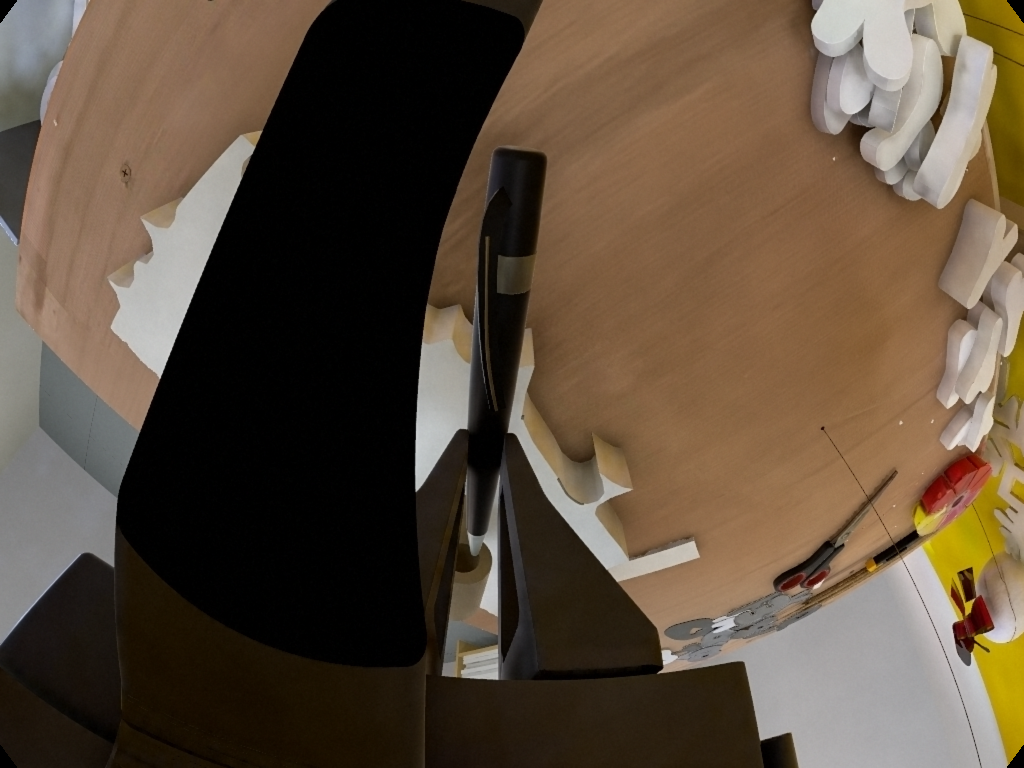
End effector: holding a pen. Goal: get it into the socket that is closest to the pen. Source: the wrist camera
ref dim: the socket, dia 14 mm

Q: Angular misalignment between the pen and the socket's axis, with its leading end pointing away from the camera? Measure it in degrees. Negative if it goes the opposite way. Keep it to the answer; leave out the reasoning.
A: 1

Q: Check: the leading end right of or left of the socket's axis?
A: Right

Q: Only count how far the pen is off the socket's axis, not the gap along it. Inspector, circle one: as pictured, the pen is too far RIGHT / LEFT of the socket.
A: Right

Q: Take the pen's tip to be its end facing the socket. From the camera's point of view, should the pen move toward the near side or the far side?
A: Toward the near side.

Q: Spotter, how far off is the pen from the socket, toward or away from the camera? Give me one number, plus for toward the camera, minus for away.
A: -2.7 mm

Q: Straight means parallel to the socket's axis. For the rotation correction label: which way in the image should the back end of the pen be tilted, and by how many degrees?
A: Right, 3°

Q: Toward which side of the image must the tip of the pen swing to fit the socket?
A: Left
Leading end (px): (474, 554)
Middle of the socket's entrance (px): (462, 557)

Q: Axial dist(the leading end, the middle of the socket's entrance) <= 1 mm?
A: Yes
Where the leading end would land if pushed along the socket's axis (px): (474, 554)
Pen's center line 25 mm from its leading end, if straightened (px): (482, 519)
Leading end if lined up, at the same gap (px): (462, 557)
